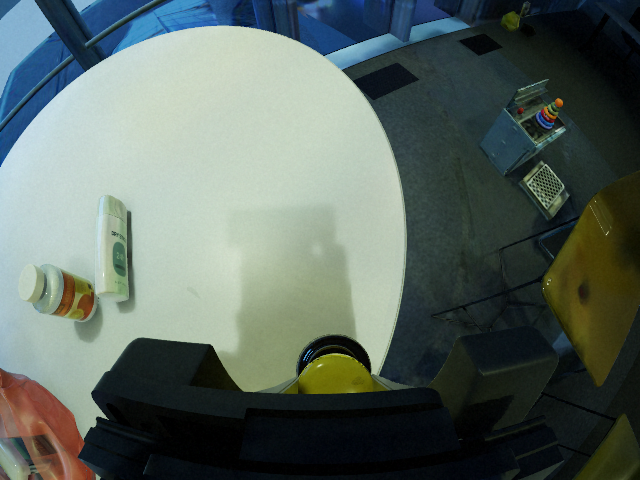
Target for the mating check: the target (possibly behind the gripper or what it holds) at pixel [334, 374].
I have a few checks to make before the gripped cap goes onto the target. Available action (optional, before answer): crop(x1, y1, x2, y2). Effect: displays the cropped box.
crop(260, 330, 380, 450)
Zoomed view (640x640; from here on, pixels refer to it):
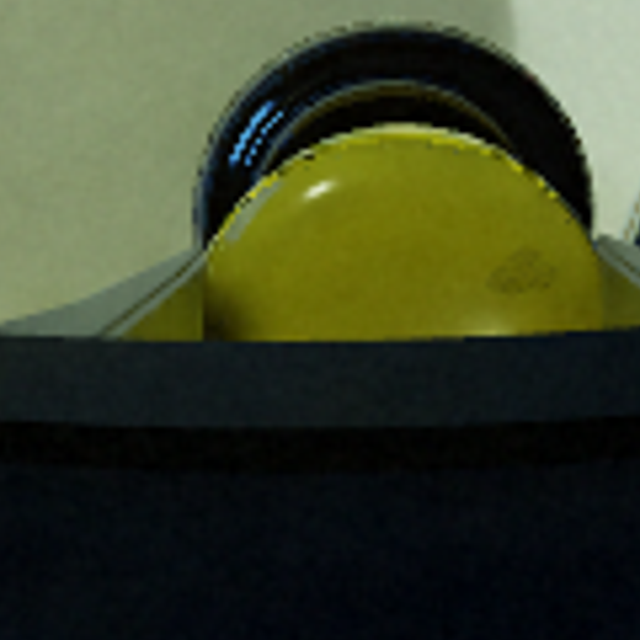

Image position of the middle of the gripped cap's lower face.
[401, 311]

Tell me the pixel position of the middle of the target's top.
[395, 237]

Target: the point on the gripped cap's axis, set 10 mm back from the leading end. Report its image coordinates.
[402, 333]

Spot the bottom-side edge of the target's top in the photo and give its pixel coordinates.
[395, 377]

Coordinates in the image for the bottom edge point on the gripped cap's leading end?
[401, 488]

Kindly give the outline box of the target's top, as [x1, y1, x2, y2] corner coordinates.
[249, 95, 540, 376]

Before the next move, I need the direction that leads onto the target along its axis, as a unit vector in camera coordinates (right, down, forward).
[0.04, 0.35, 0.94]

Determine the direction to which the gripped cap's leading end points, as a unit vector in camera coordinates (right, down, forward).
[0.04, 0.28, 0.96]

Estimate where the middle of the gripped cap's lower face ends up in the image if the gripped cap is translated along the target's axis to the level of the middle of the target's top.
[400, 301]

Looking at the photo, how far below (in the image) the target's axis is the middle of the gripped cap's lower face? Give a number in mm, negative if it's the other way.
7.2

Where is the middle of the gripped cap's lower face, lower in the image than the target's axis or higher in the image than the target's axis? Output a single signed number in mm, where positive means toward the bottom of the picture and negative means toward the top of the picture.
7.2

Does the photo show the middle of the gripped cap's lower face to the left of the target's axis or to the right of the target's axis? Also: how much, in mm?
Right, 0.6 mm

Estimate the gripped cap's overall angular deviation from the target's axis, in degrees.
4°
